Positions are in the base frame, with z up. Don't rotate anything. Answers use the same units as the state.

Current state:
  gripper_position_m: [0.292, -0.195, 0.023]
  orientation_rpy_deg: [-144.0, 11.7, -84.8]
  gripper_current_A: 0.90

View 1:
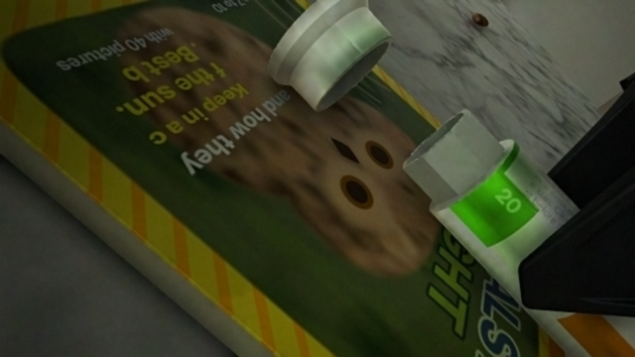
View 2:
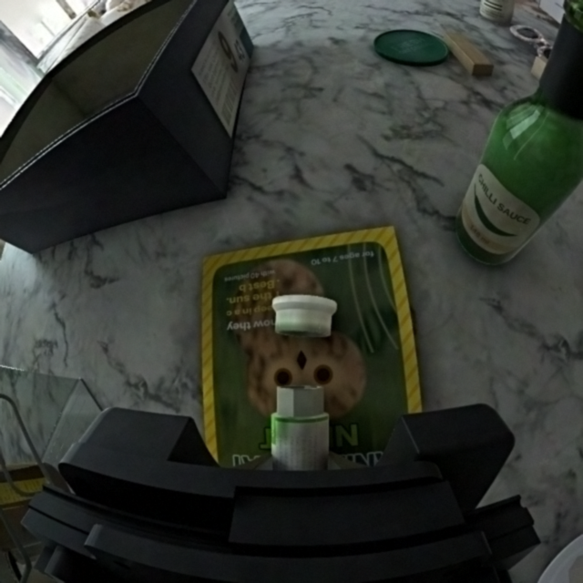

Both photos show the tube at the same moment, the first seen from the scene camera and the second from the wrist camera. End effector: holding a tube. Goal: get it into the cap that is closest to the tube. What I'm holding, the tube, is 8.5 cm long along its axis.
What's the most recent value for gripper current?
0.90 A
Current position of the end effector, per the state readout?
[0.292, -0.195, 0.023]
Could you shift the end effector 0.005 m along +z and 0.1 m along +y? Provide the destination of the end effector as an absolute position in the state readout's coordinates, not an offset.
[0.292, -0.095, 0.028]
